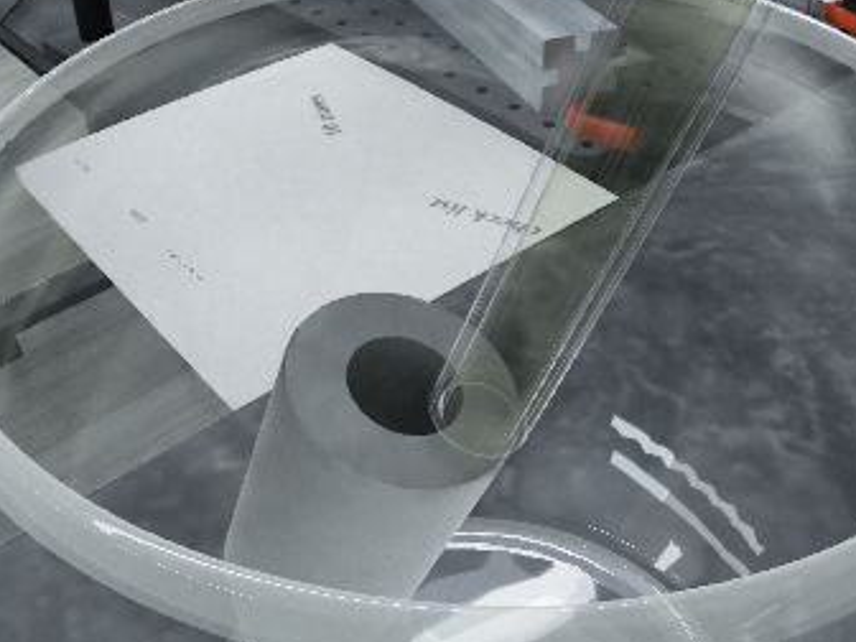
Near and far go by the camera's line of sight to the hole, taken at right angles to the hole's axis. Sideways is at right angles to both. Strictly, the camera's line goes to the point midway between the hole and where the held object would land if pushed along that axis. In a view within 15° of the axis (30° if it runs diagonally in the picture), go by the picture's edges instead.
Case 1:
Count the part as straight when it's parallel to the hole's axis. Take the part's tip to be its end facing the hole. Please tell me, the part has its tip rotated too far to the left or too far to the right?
Too far to the right.

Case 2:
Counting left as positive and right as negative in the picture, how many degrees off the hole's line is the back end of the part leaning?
2°

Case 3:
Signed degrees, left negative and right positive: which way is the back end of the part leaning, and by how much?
-2°

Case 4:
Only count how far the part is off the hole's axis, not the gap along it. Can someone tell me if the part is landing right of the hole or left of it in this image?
It's landing right of it.

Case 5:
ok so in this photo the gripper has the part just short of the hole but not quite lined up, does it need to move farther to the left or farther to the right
farther to the left
